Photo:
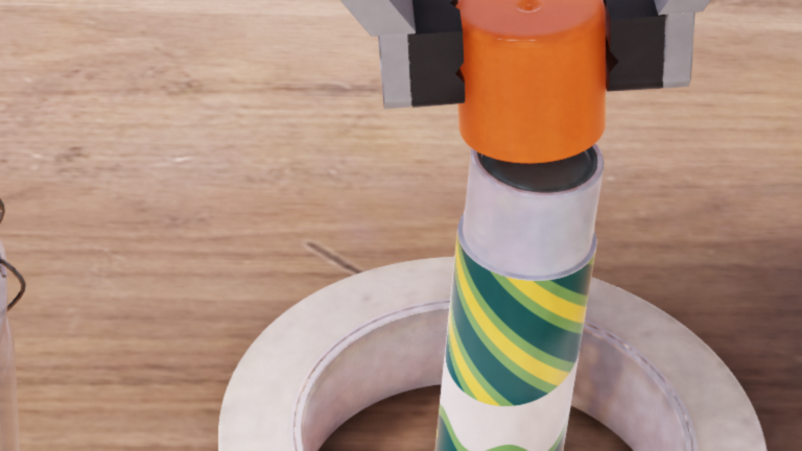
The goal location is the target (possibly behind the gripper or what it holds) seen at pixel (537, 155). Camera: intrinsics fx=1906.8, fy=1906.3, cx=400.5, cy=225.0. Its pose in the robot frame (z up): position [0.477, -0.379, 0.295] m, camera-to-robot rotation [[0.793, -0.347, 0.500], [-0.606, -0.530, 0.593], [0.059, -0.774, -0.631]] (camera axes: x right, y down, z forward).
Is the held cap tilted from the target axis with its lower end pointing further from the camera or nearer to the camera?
Nearer
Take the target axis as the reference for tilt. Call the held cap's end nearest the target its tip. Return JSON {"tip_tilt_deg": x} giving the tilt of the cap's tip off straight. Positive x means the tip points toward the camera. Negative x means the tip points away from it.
{"tip_tilt_deg": 4}
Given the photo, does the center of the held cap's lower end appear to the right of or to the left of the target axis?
Left
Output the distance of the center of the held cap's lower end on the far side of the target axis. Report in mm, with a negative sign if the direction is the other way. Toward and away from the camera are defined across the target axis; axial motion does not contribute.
+1.2
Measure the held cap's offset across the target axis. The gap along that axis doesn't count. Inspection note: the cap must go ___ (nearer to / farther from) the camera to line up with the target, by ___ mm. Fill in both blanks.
Nearer to, 1.2 mm
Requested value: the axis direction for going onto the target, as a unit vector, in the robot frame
[0.00, 0.00, -1.00]
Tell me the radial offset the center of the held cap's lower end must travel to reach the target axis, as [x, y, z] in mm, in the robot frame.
[0.4, -2.0, 0.0]
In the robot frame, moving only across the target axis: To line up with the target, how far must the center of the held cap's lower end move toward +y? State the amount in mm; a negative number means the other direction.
-2.0
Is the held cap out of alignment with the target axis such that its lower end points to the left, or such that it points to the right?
Right
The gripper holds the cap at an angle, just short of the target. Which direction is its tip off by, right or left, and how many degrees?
Right, 8 degrees
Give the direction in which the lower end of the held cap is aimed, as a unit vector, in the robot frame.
[0.04, -0.15, -0.99]
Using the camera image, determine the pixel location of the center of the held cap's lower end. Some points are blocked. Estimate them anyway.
(532, 124)
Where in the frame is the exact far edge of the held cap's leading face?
(537, 87)
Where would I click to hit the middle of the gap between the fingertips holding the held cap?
(532, 84)
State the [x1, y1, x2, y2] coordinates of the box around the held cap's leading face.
[458, 87, 605, 163]
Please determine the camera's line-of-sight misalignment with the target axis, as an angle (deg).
53
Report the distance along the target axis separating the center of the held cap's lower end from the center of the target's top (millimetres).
5.8
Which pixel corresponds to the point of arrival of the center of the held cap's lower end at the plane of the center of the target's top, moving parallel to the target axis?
(528, 150)
